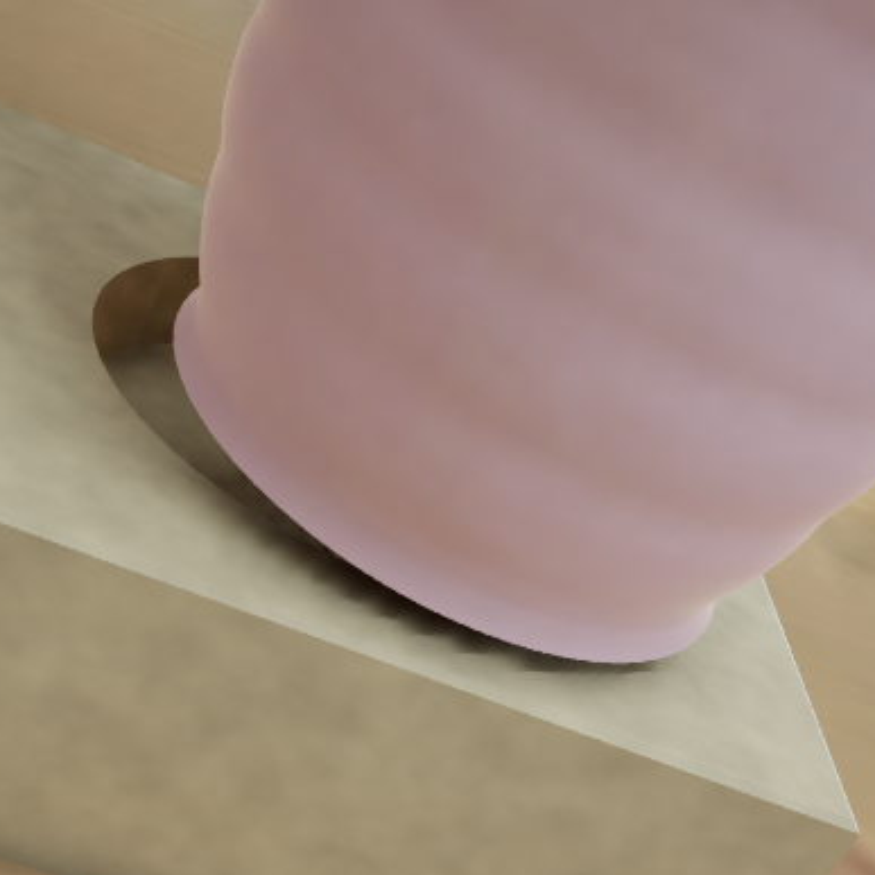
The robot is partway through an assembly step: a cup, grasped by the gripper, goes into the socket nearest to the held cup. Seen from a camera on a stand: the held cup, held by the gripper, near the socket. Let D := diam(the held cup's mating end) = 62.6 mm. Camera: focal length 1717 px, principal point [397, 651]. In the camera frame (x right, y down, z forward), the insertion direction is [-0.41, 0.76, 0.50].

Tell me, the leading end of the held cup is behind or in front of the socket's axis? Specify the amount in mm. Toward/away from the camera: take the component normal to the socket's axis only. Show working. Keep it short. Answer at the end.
Lower end at [447, 464], socket at [388, 420]
Gap along the axis ≈ 2.7 mm
Pushed straight in, it lands at [435, 486]
Its miss has a component of 36.7 px toward the viewer
Scale that way ≈ 4.02 px/mm
Offset = 36.7 / 4.02 = 9.1 mm
=> 9.1 mm in front

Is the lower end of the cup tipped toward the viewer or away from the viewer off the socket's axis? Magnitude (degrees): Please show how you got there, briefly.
If it were straight, the cup would be seen about 66° from end-on
It's seen about 65° from end-on
Its back end leans 66 - 65 = 1° toward the viewer, so its lower end points away from the viewer
=> 1° away

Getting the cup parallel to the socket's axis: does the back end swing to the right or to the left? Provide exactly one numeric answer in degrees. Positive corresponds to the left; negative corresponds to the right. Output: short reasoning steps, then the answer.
Lower end at [447, 464]
30 mm back along its center line: [606, 204]
If it were straight, that would be at [590, 191]
The difference has a component of 19.8 px to the right
At about 11.15 px/mm, that's 19.8 / 11.15 = 1.8 mm
Its back end leans asin(1.8 / 30) = 3° that way, so its lower end points to the left
=> +3

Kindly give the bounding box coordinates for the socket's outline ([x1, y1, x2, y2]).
[93, 257, 658, 615]

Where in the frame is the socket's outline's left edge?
[111, 278]

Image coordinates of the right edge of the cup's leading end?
[701, 612]

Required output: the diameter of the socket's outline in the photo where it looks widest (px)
624

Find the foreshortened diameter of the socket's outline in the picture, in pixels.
251

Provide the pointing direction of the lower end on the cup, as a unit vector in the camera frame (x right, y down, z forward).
[-0.46, 0.72, 0.52]

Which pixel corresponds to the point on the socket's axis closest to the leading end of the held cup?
[399, 398]
